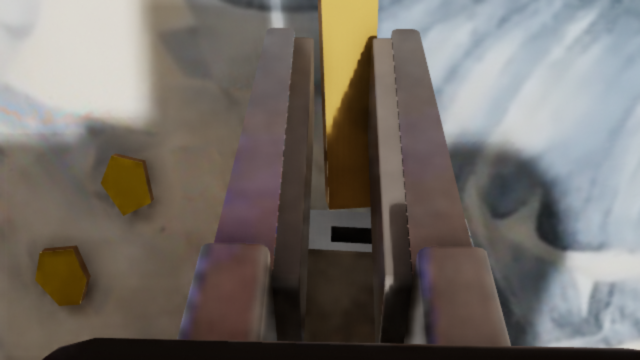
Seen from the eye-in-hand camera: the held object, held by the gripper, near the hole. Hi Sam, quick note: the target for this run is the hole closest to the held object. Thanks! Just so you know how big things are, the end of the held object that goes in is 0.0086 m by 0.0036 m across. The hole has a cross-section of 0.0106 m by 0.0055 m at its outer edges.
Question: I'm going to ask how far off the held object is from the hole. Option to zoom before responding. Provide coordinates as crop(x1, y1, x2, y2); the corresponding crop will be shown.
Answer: crop(200, 0, 520, 320)
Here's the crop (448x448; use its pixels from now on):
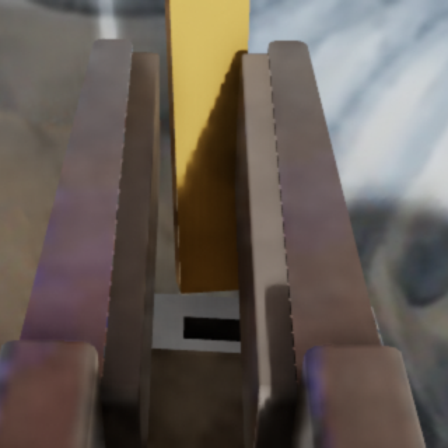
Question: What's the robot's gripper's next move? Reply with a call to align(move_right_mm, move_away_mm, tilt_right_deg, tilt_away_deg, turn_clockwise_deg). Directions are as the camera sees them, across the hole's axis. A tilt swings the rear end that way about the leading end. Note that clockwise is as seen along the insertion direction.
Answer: align(2.3, 3.3, 4, -2, 12)
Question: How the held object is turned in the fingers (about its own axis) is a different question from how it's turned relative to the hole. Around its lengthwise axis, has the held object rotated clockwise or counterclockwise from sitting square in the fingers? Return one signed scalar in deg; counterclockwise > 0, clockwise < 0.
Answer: 11
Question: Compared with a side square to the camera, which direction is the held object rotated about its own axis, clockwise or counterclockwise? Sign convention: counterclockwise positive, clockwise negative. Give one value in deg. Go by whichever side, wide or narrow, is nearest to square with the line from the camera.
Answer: 12
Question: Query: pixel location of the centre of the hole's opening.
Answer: (222, 329)
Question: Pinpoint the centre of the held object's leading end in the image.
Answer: (208, 286)
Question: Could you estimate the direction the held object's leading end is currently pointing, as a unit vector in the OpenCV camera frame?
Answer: [0.02, 0.89, 0.45]
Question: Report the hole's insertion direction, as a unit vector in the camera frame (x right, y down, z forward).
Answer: [-0.05, 0.88, 0.48]
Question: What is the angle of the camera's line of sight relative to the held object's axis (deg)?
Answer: 61 degrees
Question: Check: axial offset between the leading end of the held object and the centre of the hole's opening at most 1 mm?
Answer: No
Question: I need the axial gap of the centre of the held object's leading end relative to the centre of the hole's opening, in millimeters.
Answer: 9 mm
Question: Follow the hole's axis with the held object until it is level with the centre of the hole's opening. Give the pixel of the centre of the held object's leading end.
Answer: (203, 341)
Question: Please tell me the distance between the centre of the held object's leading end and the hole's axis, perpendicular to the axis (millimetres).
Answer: 4 mm
